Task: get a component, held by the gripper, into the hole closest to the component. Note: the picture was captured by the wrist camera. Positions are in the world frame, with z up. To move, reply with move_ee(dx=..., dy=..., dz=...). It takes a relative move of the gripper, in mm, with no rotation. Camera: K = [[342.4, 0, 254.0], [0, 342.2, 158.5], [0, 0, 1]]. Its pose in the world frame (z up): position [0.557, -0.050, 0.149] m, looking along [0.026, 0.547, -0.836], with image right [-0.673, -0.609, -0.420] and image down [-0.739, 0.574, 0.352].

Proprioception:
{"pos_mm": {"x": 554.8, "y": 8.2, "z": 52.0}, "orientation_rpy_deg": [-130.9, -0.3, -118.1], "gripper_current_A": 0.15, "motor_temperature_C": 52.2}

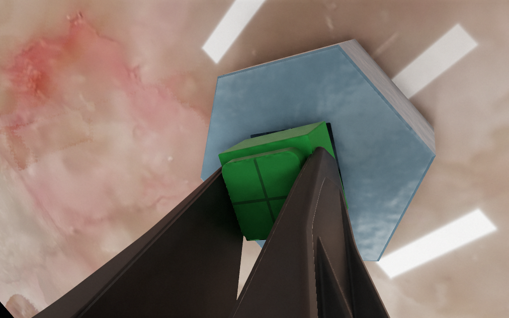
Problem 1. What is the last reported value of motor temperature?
52.2 C

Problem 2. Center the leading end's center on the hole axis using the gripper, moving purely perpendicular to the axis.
move_ee(dx=-0.5, dy=3.5, dz=0.0)
